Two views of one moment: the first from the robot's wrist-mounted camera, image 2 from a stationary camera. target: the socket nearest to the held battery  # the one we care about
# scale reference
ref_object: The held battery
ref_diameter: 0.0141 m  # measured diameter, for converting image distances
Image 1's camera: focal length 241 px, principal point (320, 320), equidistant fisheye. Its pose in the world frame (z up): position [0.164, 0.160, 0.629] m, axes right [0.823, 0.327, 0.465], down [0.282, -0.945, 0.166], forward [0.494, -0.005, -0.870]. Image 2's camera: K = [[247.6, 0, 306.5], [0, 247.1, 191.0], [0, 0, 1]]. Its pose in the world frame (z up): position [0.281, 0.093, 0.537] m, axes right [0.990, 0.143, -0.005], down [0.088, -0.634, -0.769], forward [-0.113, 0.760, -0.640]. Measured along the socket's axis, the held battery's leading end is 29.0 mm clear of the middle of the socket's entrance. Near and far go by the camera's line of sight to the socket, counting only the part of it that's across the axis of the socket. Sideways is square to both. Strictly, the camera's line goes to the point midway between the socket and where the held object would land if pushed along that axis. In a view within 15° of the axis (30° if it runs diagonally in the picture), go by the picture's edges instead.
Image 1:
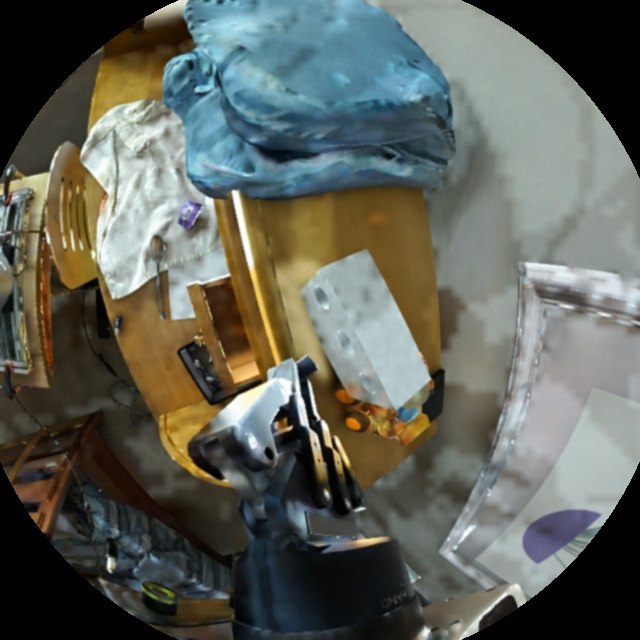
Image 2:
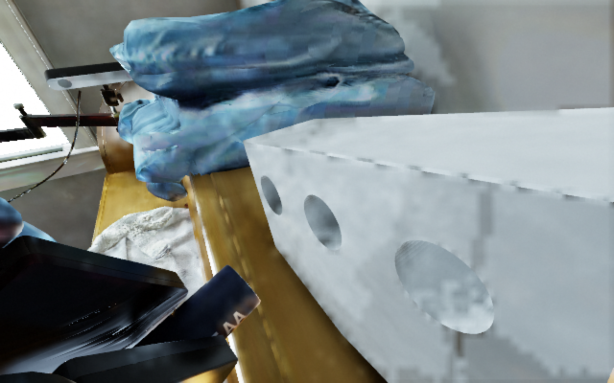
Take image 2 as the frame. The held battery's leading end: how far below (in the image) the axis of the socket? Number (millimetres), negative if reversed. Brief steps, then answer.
Leading end at (244, 282), socket at (321, 222)
Gap along the axis ≈ 29.0 mm
Pushed straight in, it lands at (325, 235)
Its miss has a component of 13.3 px toward the bottom of the picture
Scale that way ≈ 3.07 px/mm
Offset = 13.3 / 3.07 = 4.3 mm
Answer: 4.3
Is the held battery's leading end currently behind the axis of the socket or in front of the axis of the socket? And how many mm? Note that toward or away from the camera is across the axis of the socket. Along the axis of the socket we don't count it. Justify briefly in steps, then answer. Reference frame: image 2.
Image 2: leading end at (244, 282), socket at (321, 222)
Image 1: leading end at (313, 361), socket at (345, 341)
Let g be the gap along the axis, d the offset away from image 2's camera, and s the offset downward in image 2
s ≈ 4.3 mm
In image 2 it looks 26.8 mm out along the axis: 0.9 g + 0.44 d - 0.01 s = 26.8
In image 1 it looks 0.3 mm across the axis (down is positive): -0.9 d + 0.44 s = 0.3
Solving: g = 29.0 mm, d = 1.8 mm
Answer: 1.8 mm behind
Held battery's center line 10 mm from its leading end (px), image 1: (302, 369)
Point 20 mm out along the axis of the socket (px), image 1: (324, 354)
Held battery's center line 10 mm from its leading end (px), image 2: (214, 310)
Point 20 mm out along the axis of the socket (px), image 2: (267, 252)
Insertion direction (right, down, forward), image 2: [0.82, -0.37, 0.44]
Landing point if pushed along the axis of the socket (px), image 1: (343, 343)
